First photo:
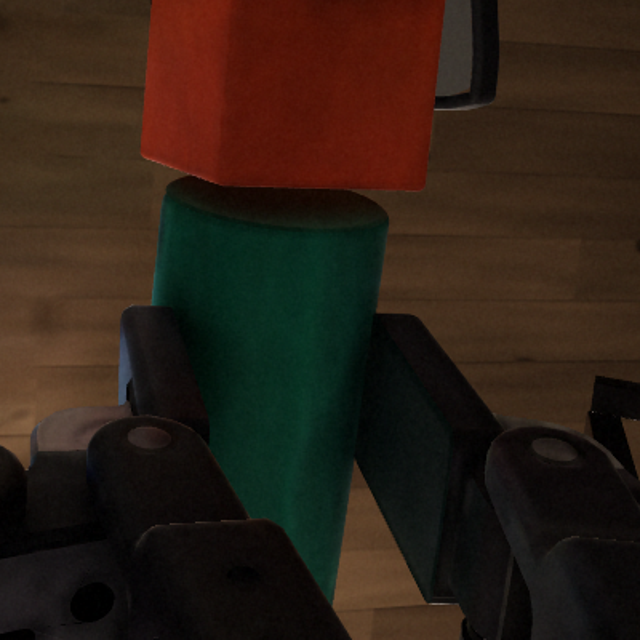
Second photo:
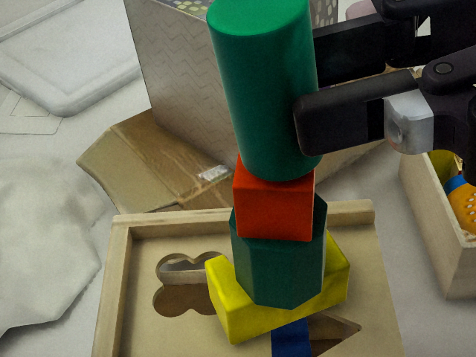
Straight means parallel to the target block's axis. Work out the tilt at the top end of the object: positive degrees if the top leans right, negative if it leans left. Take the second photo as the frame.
-7°

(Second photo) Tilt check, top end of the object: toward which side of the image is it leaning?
Left

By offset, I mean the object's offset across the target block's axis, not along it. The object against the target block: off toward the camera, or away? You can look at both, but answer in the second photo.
away

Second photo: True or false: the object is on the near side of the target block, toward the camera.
False

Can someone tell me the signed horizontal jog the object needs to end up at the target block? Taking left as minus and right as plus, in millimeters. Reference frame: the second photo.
-2.7 mm

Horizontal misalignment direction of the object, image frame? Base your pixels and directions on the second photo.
right

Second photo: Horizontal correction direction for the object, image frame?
left
